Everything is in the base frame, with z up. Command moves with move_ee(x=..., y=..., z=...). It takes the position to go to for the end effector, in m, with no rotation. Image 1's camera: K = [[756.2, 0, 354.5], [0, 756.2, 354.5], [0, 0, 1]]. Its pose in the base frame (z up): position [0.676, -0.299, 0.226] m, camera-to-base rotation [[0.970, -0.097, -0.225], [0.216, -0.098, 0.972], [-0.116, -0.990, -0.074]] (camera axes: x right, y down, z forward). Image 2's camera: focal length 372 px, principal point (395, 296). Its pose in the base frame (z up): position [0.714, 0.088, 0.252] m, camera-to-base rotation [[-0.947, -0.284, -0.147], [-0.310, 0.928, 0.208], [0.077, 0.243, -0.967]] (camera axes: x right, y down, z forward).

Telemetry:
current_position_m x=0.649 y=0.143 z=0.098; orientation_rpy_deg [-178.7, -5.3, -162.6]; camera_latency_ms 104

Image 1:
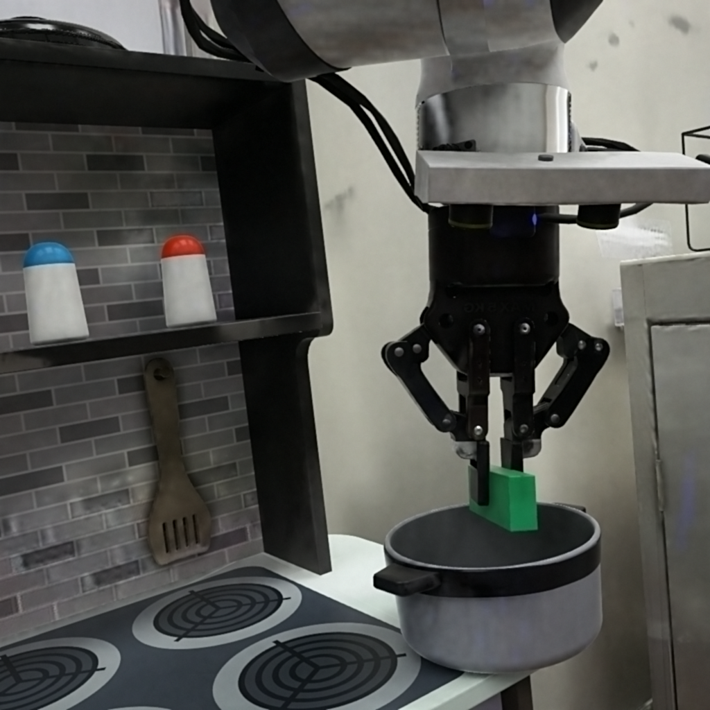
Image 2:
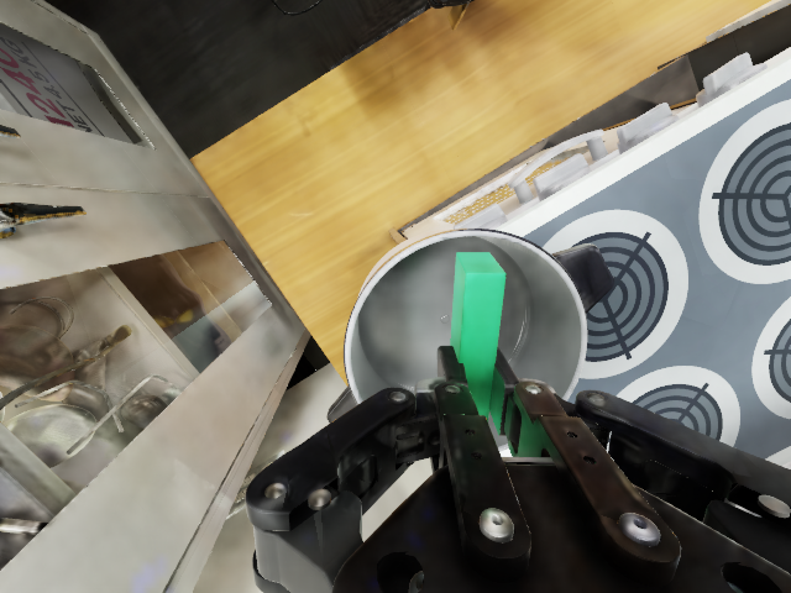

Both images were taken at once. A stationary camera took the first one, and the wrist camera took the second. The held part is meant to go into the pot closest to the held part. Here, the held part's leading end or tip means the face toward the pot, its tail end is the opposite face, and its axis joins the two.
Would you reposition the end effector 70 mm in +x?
move_ee(x=0.719, y=0.143, z=0.098)
